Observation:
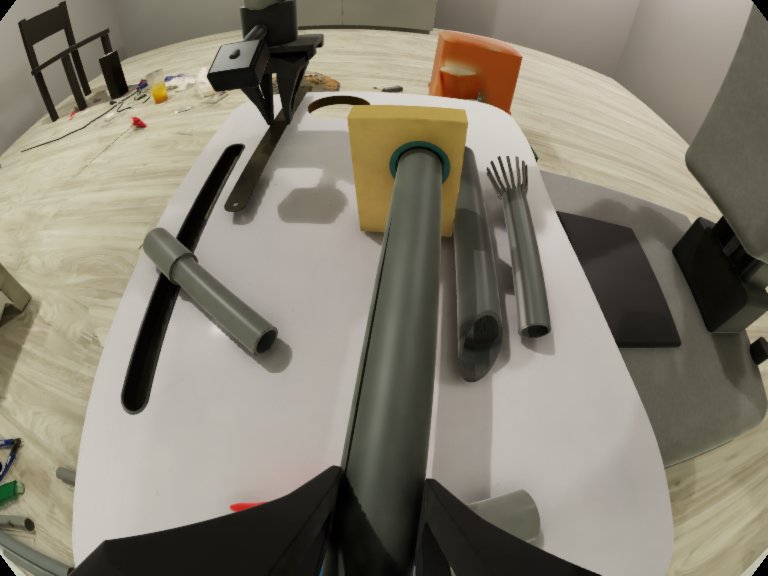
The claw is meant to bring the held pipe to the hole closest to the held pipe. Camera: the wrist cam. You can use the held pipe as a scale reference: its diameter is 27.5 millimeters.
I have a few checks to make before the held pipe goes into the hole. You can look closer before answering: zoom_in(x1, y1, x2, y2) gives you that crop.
zoom_in(320, 120, 510, 310)
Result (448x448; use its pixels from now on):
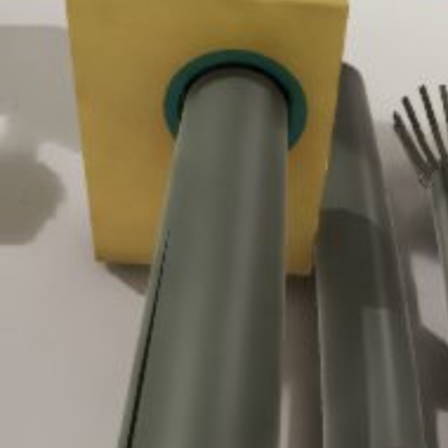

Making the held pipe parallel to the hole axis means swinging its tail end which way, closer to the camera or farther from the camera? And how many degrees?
1° farther

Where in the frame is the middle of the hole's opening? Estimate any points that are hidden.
x=235, y=111

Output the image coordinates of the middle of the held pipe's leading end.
x=235, y=111

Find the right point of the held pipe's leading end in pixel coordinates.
x=286, y=116

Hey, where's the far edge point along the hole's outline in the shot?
x=232, y=157

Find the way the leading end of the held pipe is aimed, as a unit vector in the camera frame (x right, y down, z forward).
[0.13, -0.79, 0.59]

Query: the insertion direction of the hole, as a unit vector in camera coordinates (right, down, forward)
[0.12, -0.81, 0.58]

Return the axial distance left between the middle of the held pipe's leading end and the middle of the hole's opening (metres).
0.0023

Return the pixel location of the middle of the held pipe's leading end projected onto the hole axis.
x=235, y=116

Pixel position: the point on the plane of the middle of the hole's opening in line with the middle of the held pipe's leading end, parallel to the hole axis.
x=235, y=107

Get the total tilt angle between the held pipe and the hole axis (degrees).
2
